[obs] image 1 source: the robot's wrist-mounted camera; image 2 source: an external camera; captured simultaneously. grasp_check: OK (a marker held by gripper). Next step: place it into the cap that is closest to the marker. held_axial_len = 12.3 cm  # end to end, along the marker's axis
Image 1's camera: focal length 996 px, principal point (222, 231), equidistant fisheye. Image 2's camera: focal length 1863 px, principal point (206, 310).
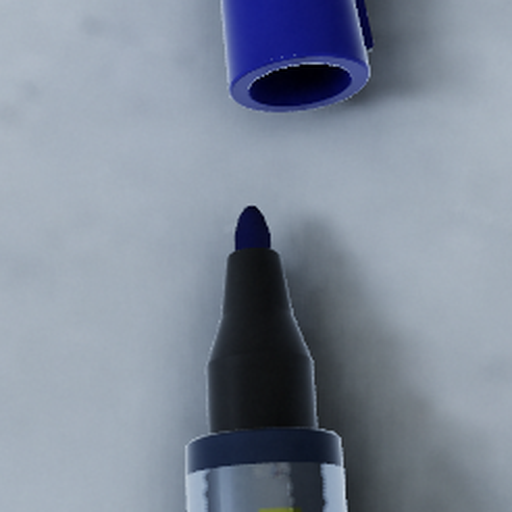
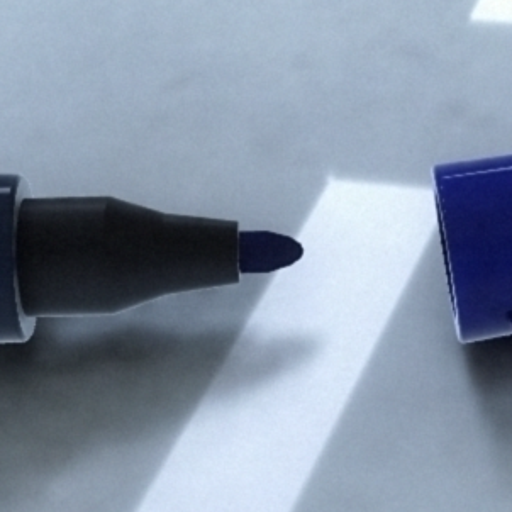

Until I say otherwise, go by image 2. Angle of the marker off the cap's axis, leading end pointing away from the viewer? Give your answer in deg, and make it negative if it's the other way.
1
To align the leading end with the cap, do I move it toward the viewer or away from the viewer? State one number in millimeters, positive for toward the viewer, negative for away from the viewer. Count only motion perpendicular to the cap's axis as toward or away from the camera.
8
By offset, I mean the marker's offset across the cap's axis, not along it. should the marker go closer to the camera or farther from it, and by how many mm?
closer to the camera, 8 mm
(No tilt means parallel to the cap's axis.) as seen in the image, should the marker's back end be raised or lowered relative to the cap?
it should be lowered.
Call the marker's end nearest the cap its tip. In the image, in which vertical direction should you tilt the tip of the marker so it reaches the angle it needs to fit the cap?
Up
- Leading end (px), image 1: (250, 206)
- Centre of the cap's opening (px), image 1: (300, 85)
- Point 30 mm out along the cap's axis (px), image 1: (332, 312)
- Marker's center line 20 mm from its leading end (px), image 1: (258, 357)
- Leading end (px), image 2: (304, 250)
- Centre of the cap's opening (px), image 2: (445, 254)
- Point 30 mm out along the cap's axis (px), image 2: (159, 300)
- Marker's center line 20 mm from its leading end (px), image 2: (120, 255)
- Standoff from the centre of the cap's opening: 15 mm
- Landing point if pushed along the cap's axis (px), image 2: (438, 228)
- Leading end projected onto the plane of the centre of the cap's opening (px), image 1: (237, 101)
